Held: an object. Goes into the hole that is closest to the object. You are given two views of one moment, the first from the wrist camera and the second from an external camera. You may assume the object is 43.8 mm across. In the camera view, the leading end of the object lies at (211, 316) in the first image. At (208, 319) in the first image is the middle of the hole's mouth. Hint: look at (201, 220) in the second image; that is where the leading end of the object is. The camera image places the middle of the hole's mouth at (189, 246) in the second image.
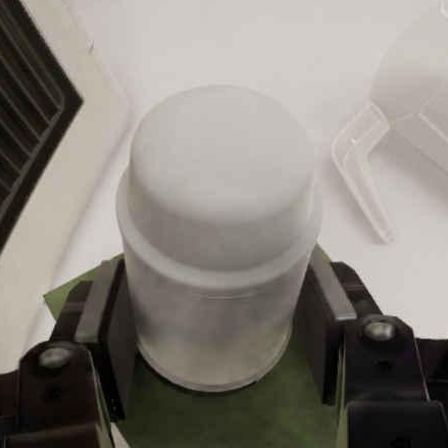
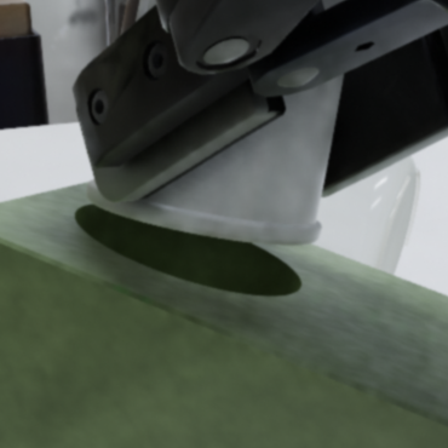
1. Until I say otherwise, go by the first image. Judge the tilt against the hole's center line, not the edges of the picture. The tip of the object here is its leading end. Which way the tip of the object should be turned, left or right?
It should be turned to the left.
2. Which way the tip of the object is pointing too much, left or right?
It points too much to the right.
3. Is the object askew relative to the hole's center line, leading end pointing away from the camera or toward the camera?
toward
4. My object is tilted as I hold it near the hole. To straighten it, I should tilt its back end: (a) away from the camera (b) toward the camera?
b
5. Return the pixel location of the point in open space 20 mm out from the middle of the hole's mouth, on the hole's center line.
(213, 298)
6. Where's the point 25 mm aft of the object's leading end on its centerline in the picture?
(215, 273)
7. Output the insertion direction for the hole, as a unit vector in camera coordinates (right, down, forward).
[-0.10, 0.55, 0.83]
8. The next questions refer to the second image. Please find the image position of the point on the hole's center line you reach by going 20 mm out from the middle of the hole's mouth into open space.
(222, 142)
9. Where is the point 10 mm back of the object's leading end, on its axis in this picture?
(212, 166)
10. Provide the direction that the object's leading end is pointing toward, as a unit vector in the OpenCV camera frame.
[-0.19, 0.92, 0.33]
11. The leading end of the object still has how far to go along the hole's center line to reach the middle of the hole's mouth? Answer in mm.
5.3 mm
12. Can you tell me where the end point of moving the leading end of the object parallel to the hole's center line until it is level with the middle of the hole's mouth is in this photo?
(192, 247)
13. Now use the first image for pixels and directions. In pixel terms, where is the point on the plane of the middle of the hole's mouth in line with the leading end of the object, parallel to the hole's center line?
(210, 321)
